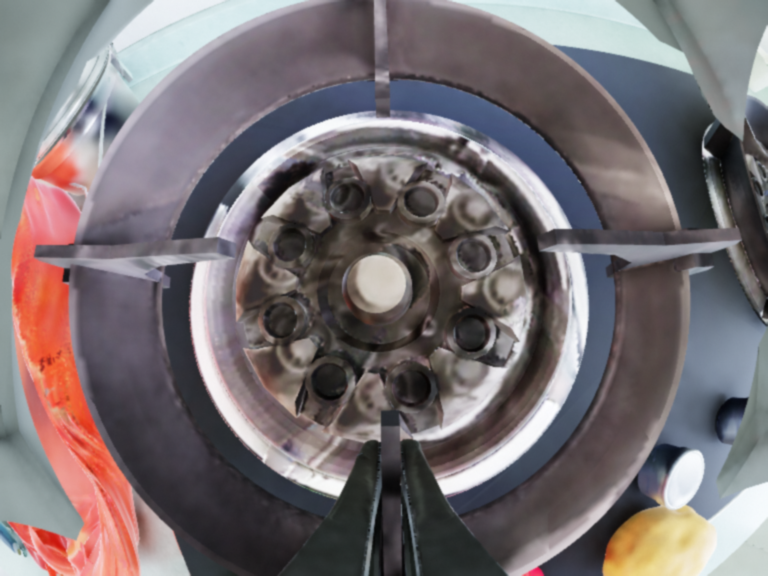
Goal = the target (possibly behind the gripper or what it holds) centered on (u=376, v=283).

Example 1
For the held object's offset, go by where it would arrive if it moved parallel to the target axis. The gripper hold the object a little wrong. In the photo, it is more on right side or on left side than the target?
Right side
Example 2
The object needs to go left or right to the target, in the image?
Left
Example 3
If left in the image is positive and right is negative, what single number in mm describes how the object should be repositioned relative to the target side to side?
+5.4 mm
